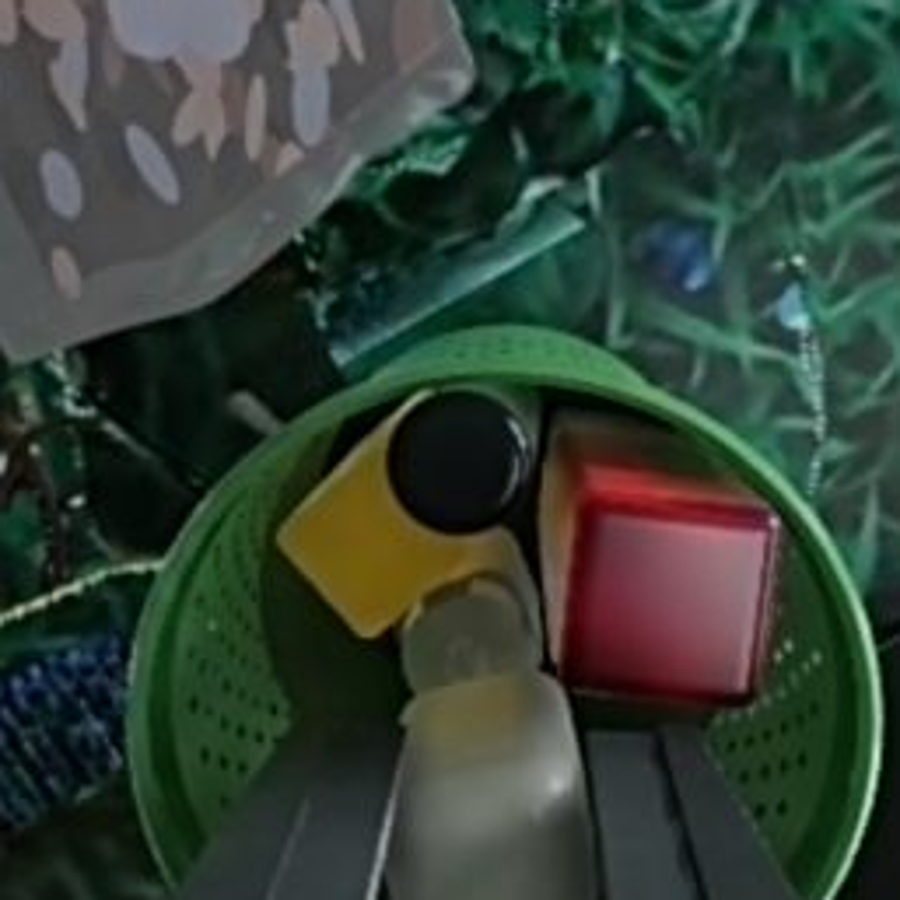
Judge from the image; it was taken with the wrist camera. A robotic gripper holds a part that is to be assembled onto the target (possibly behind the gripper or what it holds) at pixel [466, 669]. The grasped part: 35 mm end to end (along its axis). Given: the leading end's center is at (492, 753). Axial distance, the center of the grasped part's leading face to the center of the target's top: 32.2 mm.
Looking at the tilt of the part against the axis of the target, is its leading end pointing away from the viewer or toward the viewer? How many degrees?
3 deg away
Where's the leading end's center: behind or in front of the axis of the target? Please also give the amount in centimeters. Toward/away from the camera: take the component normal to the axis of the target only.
0.05 cm in front
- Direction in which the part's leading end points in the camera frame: [0.01, -0.11, 0.99]
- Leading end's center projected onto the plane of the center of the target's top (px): (495, 668)
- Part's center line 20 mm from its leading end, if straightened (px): (489, 825)
